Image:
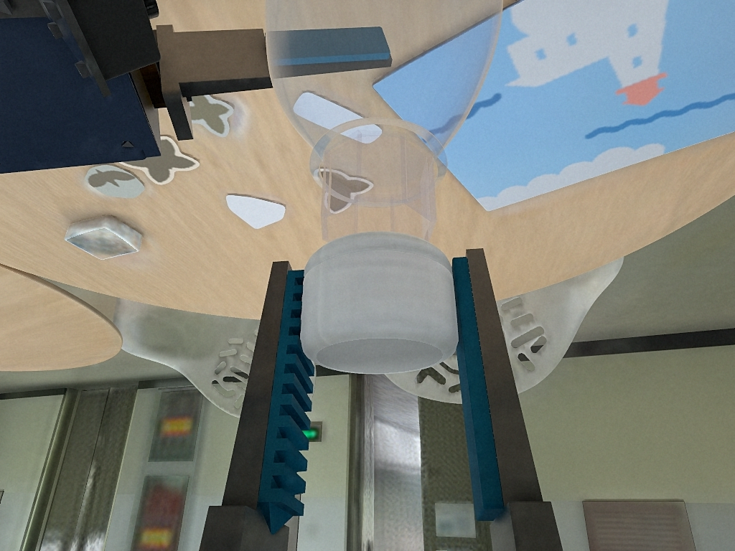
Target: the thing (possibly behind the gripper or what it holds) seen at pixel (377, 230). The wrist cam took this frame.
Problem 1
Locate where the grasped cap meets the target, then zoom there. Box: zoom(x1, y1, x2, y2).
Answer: zoom(260, 160, 490, 390)
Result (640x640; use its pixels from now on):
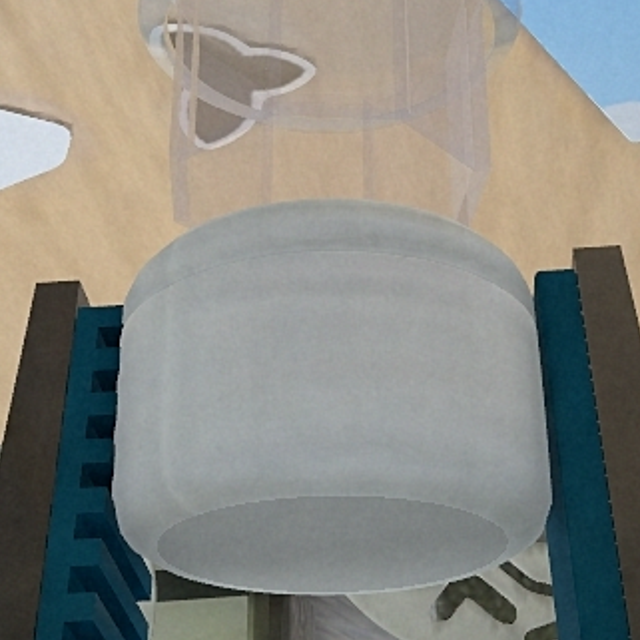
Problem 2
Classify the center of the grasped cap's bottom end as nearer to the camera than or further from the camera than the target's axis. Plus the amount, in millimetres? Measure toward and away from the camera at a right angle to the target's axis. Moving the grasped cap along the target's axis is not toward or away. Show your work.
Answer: Leading end at (327, 289), target at (326, 195)
Gap along the axis ≈ 7.8 mm
Pushed straight on, it lands at (327, 207)
Its miss has a component of 11.8 px further from the camera
Scale that way ≈ 6.05 px/mm
Offset = 11.8 / 6.05 = 2.0 mm
Answer: Further, 2.0 mm
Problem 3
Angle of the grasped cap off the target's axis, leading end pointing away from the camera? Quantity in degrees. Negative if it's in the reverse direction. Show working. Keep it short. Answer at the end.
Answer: Leading end at (327, 289)
20 mm back along its center line: (331, 526)
If it were straight, that would be at (326, 527)
The difference has a component of 0.9 px nearer to the camera
At about 3.67 px/mm, that's 0.9 / 3.67 = 0.2 mm
Its rear end leans asin(0.2 / 20) = 1° that way, so its leading end points further from the camera
Answer: 1
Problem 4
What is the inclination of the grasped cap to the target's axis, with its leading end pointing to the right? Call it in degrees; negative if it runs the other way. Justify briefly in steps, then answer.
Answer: Leading end at (327, 289)
20 mm back along its center line: (331, 526)
If it were straight, that would be at (326, 527)
The difference has a component of 5.0 px to the right
At about 13.31 px/mm, that's 5.0 / 13.31 = 0.4 mm
Its rear end leans asin(0.4 / 20) = 1° that way, so its leading end points to the left
Answer: -1
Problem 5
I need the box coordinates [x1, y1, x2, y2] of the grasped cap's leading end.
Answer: [133, 187, 521, 367]
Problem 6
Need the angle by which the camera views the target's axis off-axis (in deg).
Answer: 59°
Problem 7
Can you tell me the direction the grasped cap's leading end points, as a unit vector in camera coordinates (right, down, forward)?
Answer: [-0.01, -0.90, 0.43]
